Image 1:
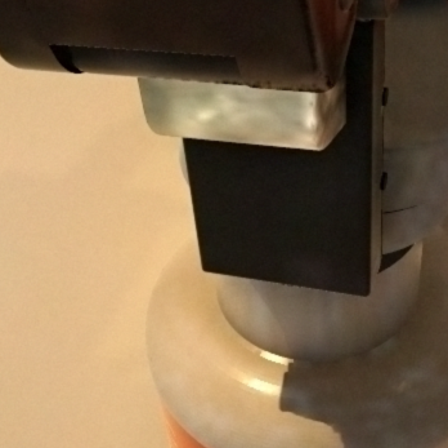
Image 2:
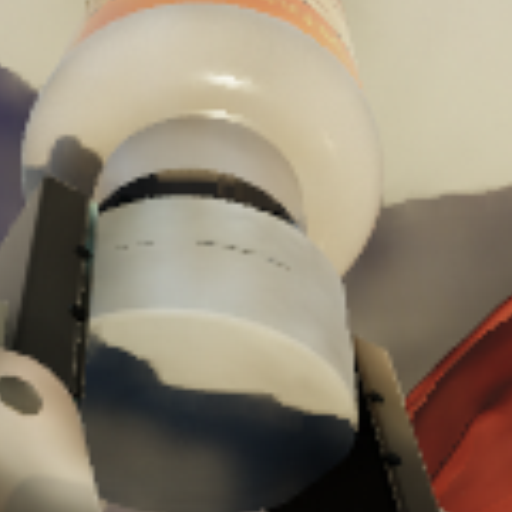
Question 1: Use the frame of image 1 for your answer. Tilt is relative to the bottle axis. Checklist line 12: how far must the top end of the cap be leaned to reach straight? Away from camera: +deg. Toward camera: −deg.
-2°
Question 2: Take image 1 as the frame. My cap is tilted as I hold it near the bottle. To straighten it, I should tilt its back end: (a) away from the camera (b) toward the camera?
b
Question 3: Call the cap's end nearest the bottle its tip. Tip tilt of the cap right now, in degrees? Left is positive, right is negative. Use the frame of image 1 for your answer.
+11°
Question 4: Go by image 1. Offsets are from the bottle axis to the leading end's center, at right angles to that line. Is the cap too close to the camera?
No.
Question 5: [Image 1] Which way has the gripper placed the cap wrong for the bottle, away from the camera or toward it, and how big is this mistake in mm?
Away from the camera, 0.8 mm.
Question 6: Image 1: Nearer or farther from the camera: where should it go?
nearer
